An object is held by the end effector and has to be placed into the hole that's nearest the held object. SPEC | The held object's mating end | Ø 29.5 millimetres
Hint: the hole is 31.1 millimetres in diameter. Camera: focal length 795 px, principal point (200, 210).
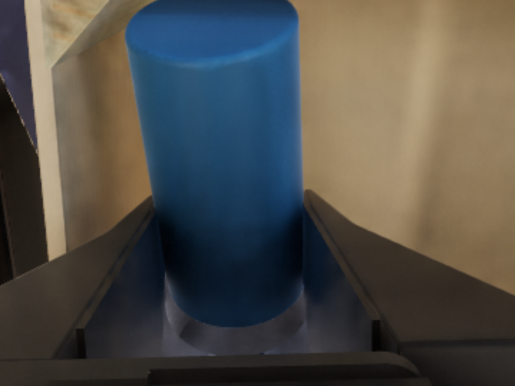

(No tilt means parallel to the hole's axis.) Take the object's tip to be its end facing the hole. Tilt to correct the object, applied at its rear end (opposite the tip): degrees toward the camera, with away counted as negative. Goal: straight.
4°
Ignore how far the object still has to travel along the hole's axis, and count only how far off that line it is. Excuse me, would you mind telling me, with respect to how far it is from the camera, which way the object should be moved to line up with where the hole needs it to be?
Nearer the camera
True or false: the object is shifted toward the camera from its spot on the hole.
False
